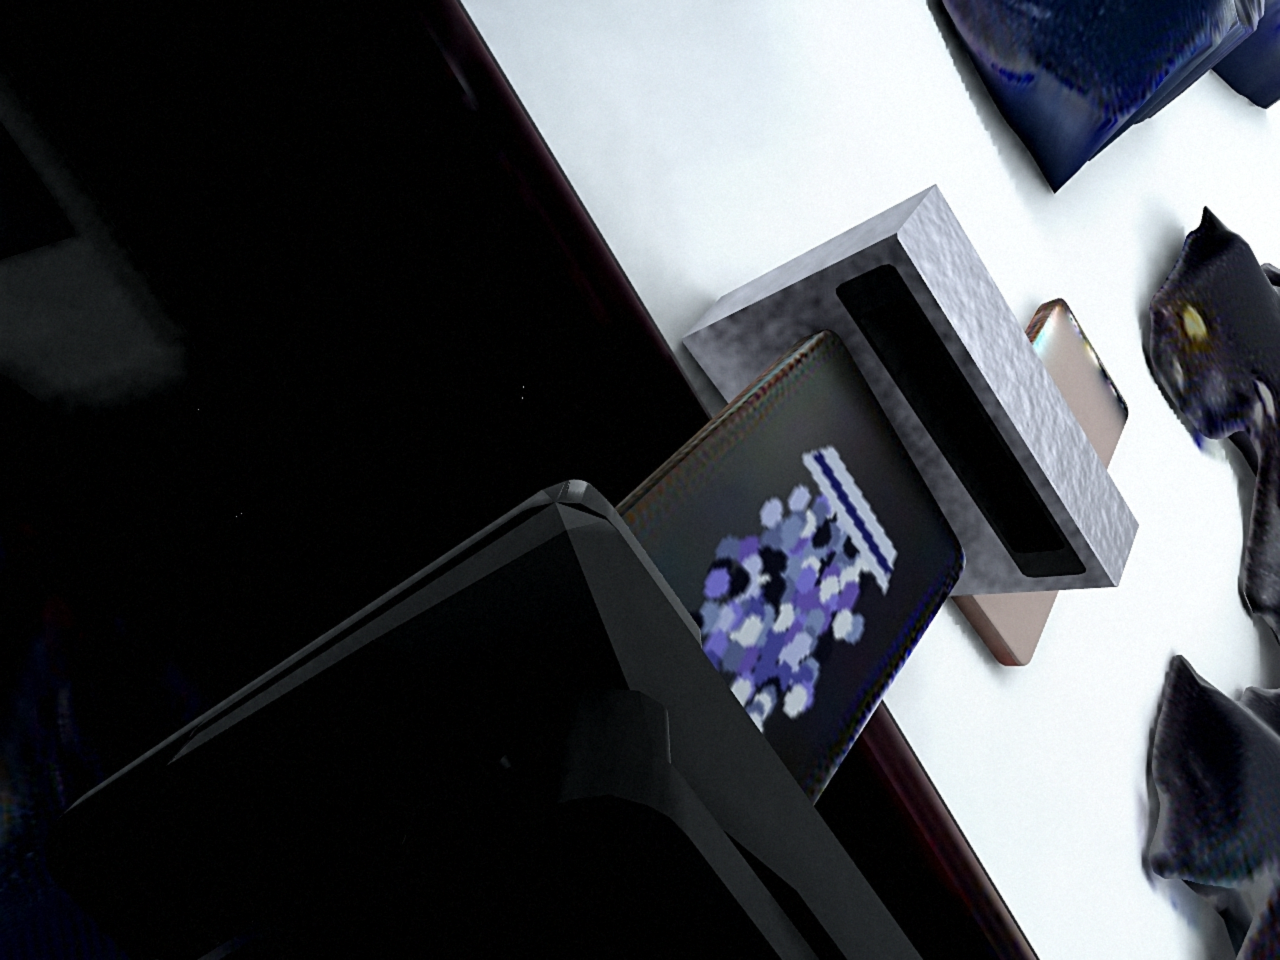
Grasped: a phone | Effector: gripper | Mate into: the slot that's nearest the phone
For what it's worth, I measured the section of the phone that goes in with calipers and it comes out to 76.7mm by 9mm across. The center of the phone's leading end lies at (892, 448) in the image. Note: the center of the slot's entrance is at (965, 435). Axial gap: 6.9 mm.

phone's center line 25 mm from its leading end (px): (847, 502)
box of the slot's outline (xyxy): [857, 295, 1067, 554]
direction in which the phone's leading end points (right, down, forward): [0.62, -0.56, 0.56]
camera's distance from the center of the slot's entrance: 22.6 cm
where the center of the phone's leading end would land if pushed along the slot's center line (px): (902, 432)
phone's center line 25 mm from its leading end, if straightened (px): (853, 510)
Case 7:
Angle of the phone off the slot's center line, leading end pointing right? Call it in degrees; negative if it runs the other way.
5
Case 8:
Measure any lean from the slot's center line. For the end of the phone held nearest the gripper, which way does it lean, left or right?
left
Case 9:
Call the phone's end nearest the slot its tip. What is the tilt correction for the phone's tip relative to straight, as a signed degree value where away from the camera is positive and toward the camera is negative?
-4°
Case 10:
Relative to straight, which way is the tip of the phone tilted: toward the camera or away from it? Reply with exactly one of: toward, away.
away
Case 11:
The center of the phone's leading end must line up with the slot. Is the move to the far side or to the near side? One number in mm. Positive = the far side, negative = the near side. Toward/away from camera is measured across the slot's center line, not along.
-9.2
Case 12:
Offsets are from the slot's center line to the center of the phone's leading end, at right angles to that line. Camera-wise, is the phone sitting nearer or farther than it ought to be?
farther
